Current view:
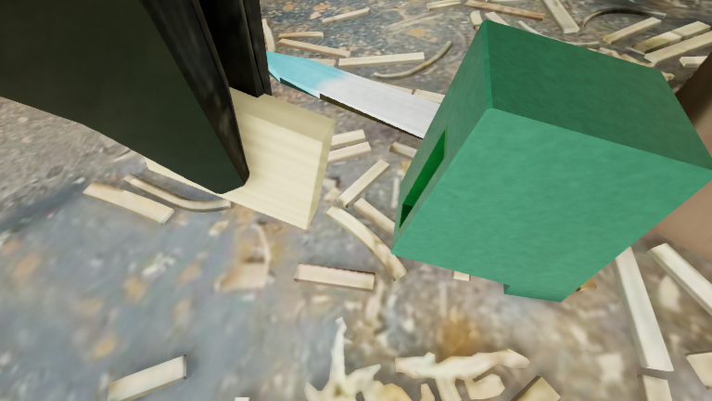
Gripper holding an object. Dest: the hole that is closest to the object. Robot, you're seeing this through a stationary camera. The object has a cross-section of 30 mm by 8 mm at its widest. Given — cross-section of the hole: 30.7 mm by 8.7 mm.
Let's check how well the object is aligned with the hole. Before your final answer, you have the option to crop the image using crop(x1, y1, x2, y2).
crop(190, 90, 470, 370)
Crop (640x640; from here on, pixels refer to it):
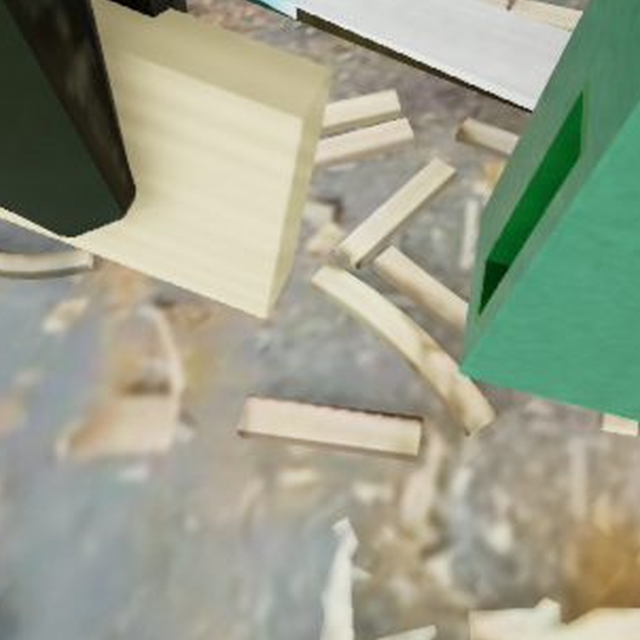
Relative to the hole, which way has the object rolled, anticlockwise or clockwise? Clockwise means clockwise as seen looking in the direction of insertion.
Anticlockwise
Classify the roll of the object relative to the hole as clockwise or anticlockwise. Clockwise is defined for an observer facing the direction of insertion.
Anticlockwise
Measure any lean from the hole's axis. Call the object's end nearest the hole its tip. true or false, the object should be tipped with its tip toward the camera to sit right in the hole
false
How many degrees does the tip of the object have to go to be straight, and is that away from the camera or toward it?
3°, away from the camera
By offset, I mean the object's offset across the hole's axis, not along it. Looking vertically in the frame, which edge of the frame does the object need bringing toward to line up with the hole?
The top edge
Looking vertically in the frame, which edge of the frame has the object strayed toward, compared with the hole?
The bottom edge
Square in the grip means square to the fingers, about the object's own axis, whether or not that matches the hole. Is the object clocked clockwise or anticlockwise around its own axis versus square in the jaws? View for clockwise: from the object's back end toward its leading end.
Anticlockwise
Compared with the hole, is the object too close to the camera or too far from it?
Too close
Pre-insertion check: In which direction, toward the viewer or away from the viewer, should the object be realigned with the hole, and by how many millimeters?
Away from the viewer, 4.9 mm
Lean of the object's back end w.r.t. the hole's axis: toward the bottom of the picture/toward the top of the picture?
Up
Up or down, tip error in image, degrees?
Down 6°
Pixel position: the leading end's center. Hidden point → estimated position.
(296, 209)
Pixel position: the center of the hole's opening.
(524, 217)
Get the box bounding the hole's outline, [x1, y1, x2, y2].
[478, 87, 583, 316]
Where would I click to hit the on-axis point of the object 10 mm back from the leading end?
(203, 174)
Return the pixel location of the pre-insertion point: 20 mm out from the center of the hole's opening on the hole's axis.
(344, 168)
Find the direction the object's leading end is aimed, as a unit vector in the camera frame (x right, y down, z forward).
[0.93, 0.36, -0.01]
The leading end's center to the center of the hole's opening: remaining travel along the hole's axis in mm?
23.5 mm
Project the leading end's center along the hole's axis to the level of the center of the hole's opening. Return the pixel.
(520, 269)
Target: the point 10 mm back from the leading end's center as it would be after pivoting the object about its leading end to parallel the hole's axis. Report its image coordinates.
(199, 183)
